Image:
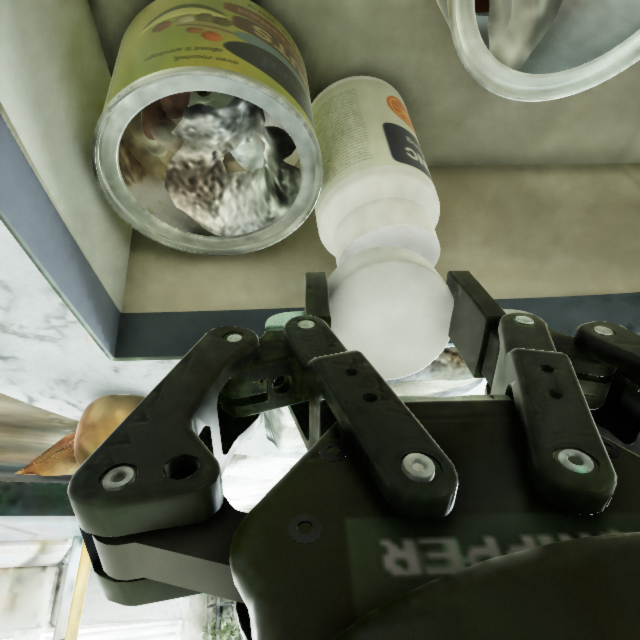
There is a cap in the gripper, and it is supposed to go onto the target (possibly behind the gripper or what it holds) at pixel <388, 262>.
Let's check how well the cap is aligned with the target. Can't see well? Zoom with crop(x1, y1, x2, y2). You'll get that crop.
crop(220, 160, 450, 390)
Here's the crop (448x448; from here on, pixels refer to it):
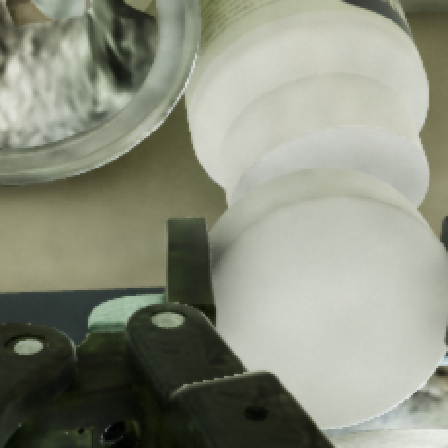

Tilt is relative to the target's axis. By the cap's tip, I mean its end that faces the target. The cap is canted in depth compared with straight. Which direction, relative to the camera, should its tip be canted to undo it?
Toward the camera

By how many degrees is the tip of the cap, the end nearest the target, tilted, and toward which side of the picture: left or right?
4.4° to the left
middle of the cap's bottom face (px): (315, 284)
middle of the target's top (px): (328, 199)
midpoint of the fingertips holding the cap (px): (318, 260)
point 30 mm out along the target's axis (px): (359, 321)
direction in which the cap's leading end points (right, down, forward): [-0.05, -0.45, 0.89]
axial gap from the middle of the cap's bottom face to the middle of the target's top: 19.6 mm
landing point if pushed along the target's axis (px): (297, 207)
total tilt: 29.5°
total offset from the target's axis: 6.5 mm
